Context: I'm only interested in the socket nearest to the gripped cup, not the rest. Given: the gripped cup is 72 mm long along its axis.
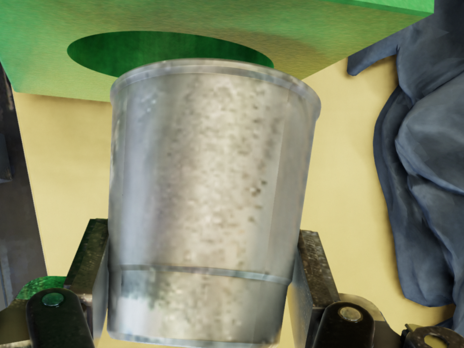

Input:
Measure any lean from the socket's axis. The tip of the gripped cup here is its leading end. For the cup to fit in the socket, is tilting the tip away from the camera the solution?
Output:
No
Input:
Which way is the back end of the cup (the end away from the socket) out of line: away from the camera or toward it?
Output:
Toward it
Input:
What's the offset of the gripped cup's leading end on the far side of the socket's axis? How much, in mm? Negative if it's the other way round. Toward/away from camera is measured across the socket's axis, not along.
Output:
-10.1
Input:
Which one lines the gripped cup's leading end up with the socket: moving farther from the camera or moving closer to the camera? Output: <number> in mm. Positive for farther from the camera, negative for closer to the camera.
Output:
10.1
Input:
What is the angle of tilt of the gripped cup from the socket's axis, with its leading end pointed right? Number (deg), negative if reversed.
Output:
1.1
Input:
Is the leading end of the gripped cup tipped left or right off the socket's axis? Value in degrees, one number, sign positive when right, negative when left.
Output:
1.1
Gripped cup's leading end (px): (215, 103)
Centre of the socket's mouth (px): (171, 63)
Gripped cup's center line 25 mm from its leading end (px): (208, 181)
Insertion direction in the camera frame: [0.06, -0.99, 0.08]
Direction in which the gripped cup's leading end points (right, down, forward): [0.07, -0.96, 0.26]
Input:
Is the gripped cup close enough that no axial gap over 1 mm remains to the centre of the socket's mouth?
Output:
No
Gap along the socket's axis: 14.1 mm
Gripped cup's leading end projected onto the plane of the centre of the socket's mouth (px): (217, 59)
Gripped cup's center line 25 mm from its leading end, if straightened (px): (209, 184)
